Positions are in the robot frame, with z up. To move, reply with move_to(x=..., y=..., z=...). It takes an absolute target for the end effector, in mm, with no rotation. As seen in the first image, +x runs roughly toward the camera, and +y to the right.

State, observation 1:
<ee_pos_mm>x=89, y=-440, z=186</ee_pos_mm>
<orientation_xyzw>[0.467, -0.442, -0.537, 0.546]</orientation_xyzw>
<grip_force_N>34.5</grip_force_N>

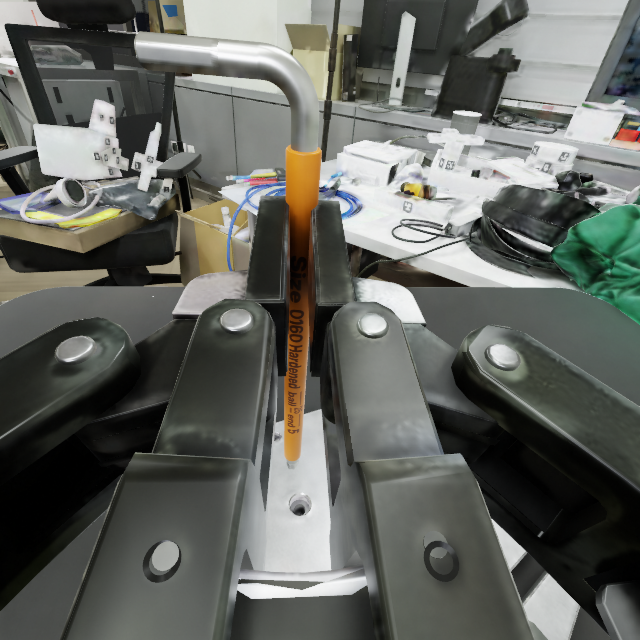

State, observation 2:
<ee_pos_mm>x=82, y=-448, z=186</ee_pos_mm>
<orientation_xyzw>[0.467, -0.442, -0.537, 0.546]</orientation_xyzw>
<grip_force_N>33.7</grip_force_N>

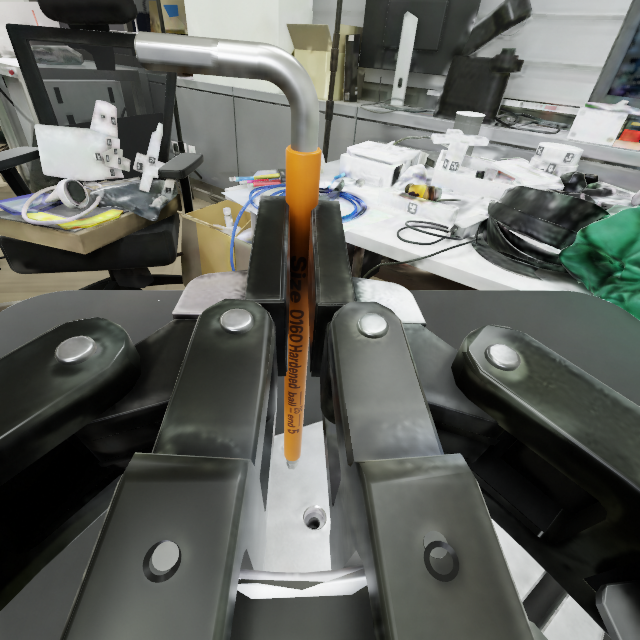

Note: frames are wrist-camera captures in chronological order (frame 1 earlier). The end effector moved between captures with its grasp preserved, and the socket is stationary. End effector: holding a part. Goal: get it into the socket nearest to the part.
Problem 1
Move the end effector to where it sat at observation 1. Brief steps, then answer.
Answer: Now at x=82, y=-448, z=186
Move by x=7, y=8, z=0
x: 82 + 7 = 89
y: -448 + 8 = -440
z: 186 + 0 = 186
So: move_to(x=89, y=-440, z=186)
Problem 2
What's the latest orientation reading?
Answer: [0.467, -0.442, -0.537, 0.546]
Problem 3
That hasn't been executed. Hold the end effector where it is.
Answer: move_to(x=82, y=-448, z=186)
